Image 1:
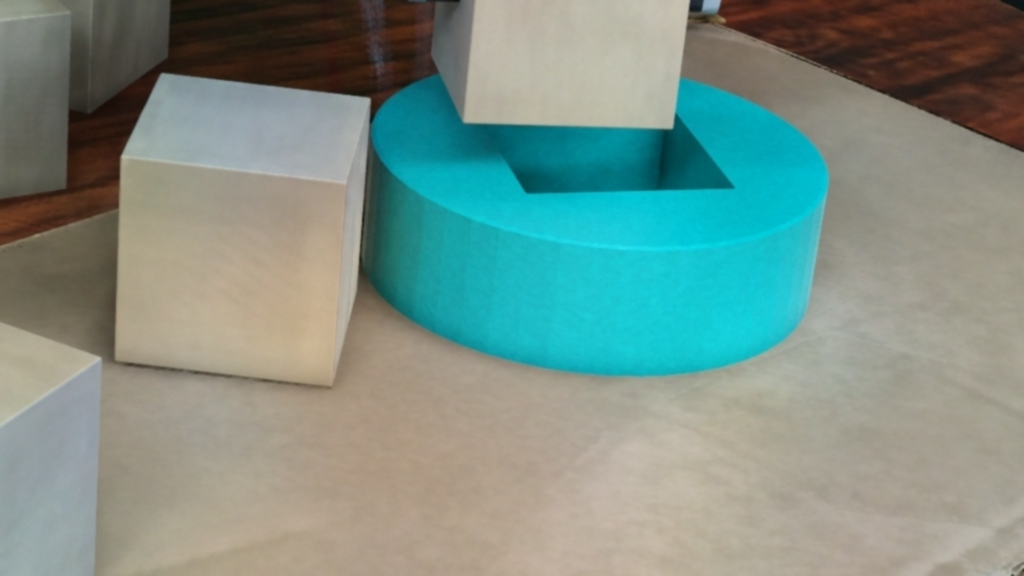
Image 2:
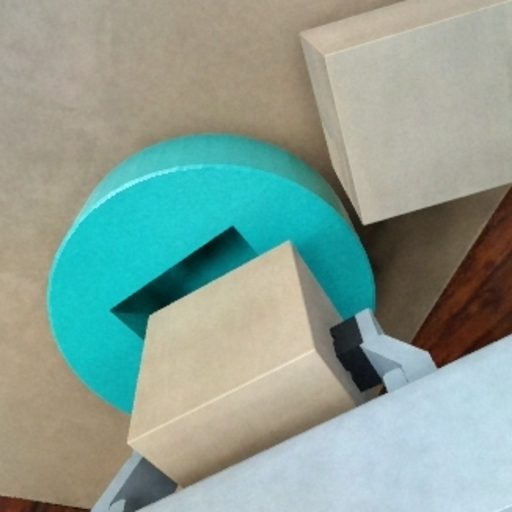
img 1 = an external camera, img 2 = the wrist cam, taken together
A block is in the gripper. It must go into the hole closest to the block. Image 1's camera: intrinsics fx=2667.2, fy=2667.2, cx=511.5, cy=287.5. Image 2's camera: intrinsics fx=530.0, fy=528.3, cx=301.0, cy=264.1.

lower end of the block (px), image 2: [258, 329]
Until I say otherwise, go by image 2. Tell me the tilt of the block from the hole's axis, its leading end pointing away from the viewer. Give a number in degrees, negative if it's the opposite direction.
-3
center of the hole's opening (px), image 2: [218, 318]
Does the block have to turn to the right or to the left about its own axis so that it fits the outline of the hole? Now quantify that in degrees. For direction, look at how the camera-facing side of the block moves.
5° left
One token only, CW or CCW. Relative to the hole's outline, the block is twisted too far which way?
CW
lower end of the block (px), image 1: [548, 92]
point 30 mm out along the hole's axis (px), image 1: [612, 51]
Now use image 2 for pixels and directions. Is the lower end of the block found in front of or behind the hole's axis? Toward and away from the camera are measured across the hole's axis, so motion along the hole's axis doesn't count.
in front
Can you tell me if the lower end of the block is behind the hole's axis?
no
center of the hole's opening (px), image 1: [600, 146]
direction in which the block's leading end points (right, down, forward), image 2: [-0.14, -0.54, 0.83]
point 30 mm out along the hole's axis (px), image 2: [216, 365]
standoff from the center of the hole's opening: 15.0 mm
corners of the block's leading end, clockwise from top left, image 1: [430, 55], [628, 62], [673, 130], [462, 124]
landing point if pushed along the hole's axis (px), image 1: [543, 139]
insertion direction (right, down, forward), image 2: [-0.12, -0.49, 0.86]
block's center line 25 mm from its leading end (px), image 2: [263, 374]
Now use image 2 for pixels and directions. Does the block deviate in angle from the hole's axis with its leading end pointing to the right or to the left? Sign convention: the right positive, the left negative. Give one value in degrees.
-1
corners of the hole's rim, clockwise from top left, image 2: [108, 310], [232, 224], [319, 326], [206, 396]
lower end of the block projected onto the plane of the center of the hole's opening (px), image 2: [257, 307]
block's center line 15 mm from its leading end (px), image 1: [554, 42]
